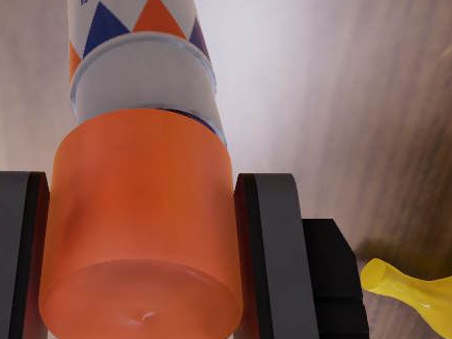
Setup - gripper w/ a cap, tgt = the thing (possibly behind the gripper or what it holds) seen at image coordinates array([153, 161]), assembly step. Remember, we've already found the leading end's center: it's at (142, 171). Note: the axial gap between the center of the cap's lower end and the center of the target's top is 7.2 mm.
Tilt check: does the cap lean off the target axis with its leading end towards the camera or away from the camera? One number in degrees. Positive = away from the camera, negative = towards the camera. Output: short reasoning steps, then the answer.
If it were straight, the cap would be seen about 46° from end-on
It's seen about 49° from end-on
Its back end leans 49 - 46 = 3° away from the camera, so its leading end points towards the camera
So: -3
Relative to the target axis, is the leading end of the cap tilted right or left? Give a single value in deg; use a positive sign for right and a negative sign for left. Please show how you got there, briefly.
Leading end at (142, 171)
20 mm back along its center line: (140, 286)
If it were straight, that would be at (156, 280)
The difference has a component of 16.4 px left
At about 7.58 px/mm, that's 16.4 / 7.58 = 2.2 mm
Its back end leans asin(2.2 / 20) = 6° that way, so its leading end points right
So: 6
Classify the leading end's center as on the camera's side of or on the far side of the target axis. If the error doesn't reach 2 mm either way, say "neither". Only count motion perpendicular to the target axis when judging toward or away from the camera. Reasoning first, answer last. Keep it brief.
Leading end at (142, 171), target at (153, 161)
Gap along the axis ≈ 7.2 mm
Pushed straight on, it lands at (137, 139)
Its miss has a component of 24.1 px towards the camera
Scale that way ≈ 4.42 px/mm
Offset = 24.1 / 4.42 = 5.5 mm
So: Camera's side
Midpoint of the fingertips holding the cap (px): (141, 245)
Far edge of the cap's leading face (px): (150, 226)
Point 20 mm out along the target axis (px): (168, 259)
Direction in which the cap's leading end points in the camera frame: [0.03, -0.68, 0.74]
